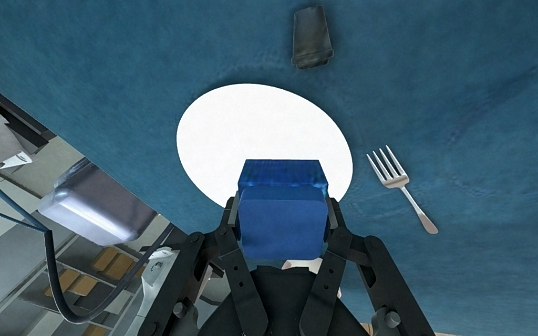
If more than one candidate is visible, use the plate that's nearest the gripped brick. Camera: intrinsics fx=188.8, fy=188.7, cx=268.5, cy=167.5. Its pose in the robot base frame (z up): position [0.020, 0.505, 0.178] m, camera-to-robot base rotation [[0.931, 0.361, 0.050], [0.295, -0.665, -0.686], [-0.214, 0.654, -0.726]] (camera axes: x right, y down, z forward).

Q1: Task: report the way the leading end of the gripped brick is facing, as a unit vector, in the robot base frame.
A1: [-0.09, -0.26, -0.96]

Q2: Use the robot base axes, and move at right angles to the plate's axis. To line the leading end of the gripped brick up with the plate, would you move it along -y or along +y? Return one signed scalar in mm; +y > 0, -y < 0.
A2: -29

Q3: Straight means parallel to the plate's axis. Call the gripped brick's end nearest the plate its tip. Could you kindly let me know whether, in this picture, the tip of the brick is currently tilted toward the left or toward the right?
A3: The tip is tilted toward the left.

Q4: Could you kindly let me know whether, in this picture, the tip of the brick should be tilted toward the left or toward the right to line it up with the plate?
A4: The tip should be tilted toward the right.

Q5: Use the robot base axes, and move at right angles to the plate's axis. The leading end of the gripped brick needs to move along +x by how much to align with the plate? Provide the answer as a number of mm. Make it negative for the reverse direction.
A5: -26

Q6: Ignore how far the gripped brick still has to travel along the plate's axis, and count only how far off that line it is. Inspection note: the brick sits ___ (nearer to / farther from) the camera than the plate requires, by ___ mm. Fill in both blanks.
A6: Nearer to, 26 mm

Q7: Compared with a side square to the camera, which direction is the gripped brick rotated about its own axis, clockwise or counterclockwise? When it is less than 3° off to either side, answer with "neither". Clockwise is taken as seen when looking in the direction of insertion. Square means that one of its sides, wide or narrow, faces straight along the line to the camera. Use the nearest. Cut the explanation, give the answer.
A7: neither

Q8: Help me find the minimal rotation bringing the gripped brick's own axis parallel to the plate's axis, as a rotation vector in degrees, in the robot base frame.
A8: [15, -5, 0]

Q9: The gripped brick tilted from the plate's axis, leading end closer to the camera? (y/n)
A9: No

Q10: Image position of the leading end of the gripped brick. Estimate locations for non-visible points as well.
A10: (281, 189)

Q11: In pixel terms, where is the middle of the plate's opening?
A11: (258, 173)

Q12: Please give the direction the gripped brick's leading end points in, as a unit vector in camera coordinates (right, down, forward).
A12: [0.05, -0.48, 0.87]

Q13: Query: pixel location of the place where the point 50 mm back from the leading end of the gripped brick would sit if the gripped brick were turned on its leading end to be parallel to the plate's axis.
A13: (270, 236)

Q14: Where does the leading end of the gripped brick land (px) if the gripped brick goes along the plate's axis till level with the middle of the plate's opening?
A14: (286, 165)
